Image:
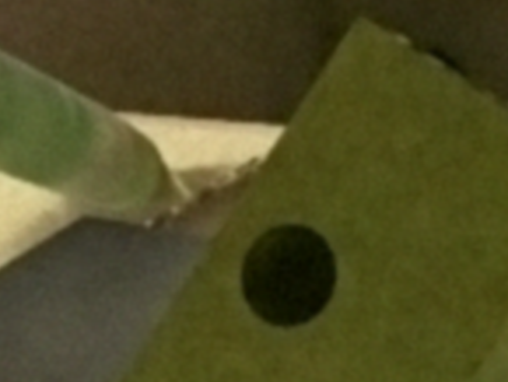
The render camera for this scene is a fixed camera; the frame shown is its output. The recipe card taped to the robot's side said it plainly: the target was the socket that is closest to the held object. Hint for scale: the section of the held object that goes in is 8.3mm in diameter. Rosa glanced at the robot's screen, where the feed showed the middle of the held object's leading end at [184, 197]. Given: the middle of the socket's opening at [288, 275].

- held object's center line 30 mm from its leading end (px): [41, 132]
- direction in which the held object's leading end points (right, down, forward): [0.20, 0.07, 0.98]
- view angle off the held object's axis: 24°
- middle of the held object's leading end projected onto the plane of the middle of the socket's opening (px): [323, 251]
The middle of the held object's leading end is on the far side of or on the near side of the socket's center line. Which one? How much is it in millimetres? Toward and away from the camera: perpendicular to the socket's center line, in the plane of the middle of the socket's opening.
near side, 3.5 mm
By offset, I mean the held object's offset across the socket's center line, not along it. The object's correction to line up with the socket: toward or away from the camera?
Away
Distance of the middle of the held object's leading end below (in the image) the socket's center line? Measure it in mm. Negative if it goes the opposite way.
-4.4
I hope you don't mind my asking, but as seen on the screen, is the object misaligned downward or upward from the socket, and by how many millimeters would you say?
Upward, 4.4 mm
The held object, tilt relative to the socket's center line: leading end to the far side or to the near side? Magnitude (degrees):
far side, 7°
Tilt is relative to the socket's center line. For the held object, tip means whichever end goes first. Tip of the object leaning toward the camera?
No
